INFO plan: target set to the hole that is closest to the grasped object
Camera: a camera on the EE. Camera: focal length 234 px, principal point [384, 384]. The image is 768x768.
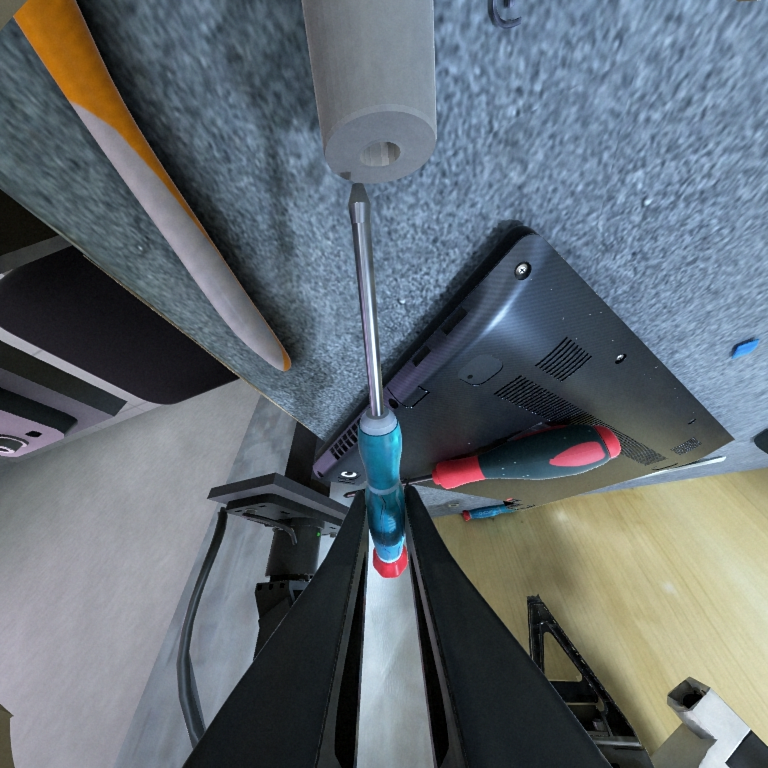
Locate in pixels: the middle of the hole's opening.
[380, 155]

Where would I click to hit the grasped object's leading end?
[357, 183]

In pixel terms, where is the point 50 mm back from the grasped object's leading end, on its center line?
[380, 409]

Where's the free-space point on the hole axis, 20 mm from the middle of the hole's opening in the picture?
[391, 282]

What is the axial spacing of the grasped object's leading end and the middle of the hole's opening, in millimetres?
2.9 mm

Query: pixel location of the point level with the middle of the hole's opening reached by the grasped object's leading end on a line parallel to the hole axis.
[355, 163]

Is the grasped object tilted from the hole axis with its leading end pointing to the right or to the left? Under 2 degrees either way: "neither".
neither

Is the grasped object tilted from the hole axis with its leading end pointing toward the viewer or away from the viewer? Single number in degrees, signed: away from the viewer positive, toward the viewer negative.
-11

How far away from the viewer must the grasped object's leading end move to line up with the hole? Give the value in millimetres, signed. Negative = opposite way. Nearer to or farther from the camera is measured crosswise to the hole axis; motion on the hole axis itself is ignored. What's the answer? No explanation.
-1.6
